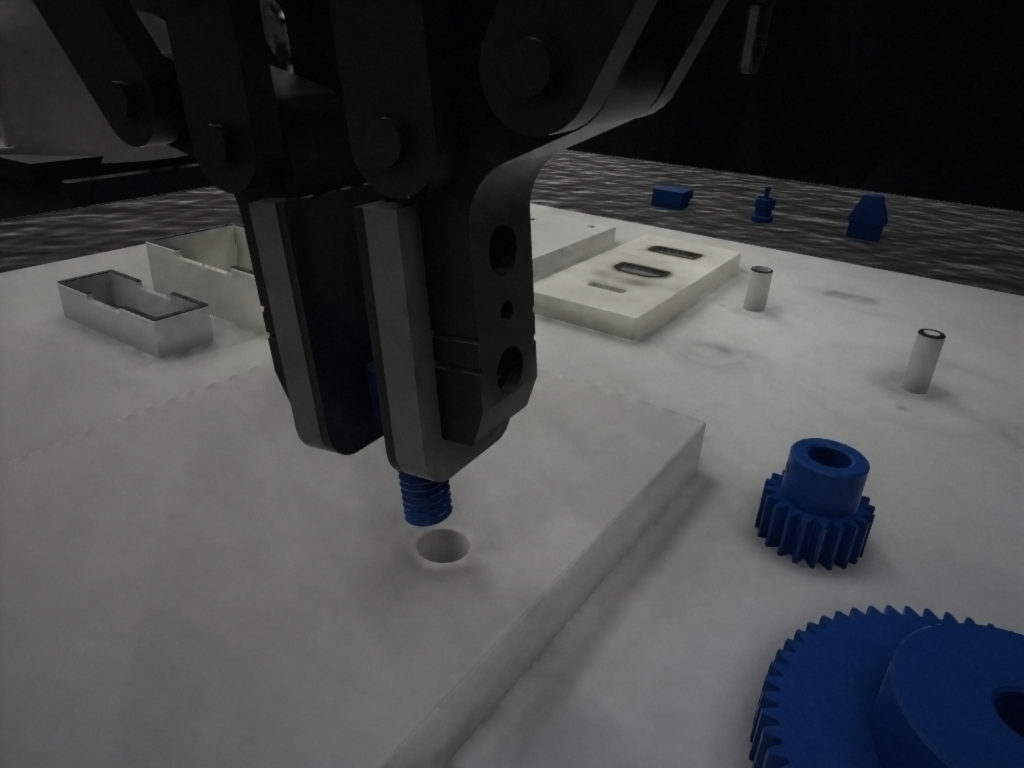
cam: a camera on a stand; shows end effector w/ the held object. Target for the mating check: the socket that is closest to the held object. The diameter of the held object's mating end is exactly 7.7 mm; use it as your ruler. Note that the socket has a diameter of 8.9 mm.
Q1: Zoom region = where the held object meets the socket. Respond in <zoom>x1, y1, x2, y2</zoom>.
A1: <zoom>330, 470, 540, 680</zoom>
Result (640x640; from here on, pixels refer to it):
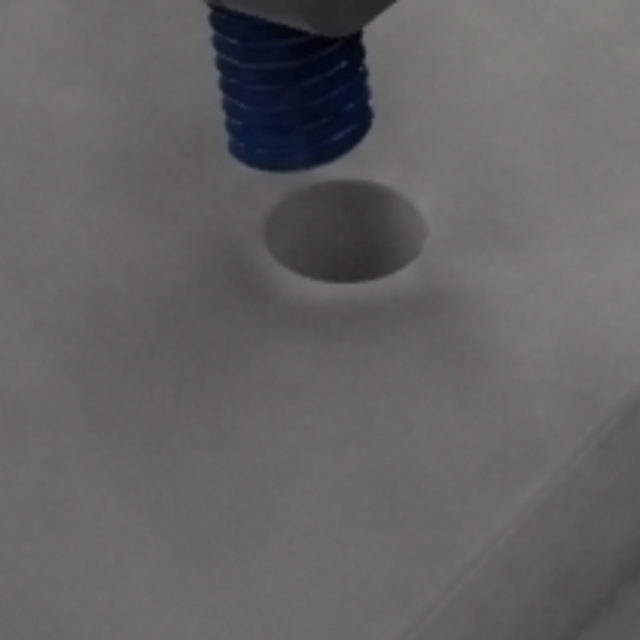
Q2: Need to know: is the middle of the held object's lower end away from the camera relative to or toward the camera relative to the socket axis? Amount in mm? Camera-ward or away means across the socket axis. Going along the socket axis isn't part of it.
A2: Toward, 4.2 mm
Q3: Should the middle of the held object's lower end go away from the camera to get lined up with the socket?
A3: Yes
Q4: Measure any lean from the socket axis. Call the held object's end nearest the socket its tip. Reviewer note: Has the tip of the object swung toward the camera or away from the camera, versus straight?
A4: The tip has swung 5° toward the camera.
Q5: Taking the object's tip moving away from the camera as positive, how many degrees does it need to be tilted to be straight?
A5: 5°
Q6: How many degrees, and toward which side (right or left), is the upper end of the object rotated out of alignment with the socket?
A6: 7° to the left
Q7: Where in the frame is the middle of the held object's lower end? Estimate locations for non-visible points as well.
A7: [301, 136]
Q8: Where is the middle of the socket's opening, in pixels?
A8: [346, 226]
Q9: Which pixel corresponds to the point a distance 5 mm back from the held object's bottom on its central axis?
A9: [290, 53]
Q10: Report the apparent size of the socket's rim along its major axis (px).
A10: 159 px
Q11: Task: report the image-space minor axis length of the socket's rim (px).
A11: 100 px
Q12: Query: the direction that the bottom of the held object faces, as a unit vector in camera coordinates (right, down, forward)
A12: [0.08, 0.93, 0.37]
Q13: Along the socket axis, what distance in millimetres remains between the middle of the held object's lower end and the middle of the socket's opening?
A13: 9.3 mm
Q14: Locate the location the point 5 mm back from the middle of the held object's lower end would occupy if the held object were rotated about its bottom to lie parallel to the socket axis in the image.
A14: [301, 57]
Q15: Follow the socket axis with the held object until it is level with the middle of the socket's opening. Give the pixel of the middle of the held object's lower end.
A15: [301, 275]
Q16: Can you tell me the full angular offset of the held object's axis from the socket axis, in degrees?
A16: 8°
